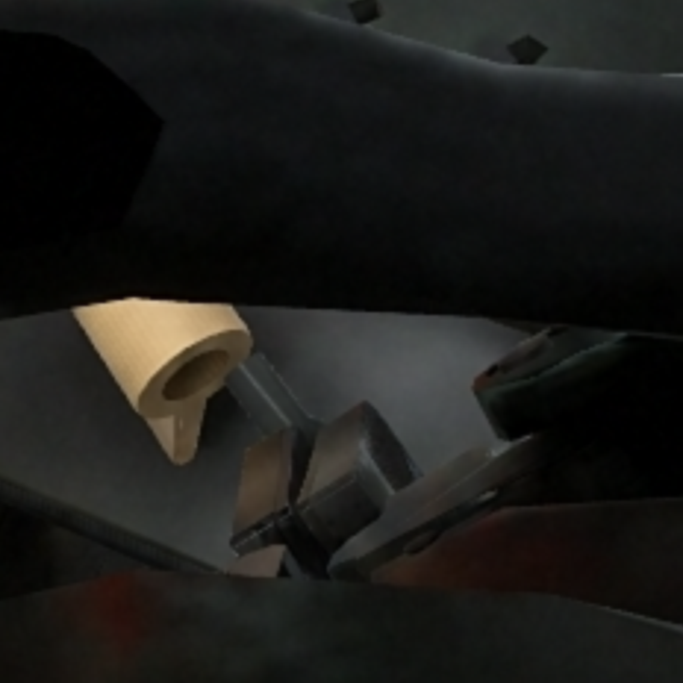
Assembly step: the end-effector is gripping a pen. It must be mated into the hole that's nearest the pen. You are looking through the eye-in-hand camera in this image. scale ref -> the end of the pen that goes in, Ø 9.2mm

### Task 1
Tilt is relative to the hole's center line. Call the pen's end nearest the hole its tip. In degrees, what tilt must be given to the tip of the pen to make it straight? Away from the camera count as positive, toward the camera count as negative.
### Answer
+13°
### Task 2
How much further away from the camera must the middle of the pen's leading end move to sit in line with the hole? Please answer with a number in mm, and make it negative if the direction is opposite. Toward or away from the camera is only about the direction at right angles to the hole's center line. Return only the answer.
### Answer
1
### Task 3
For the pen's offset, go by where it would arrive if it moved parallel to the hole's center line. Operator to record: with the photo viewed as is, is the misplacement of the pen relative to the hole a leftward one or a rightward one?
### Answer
Rightward
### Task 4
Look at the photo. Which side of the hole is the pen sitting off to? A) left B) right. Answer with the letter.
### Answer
B
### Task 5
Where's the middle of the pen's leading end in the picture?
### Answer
(241, 366)
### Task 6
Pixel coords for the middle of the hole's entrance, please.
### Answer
(195, 375)
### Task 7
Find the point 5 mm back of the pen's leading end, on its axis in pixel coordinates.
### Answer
(265, 398)
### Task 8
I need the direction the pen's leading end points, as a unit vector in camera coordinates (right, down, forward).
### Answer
[-0.59, -0.74, 0.33]
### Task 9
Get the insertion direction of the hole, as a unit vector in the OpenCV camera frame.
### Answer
[-0.51, -0.67, 0.54]
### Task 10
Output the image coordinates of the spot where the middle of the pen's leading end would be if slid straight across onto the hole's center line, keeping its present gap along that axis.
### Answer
(208, 394)
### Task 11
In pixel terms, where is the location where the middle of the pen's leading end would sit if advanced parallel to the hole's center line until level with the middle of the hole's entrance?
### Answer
(228, 347)
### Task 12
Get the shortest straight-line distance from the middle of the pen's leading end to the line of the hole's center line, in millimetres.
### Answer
6 mm
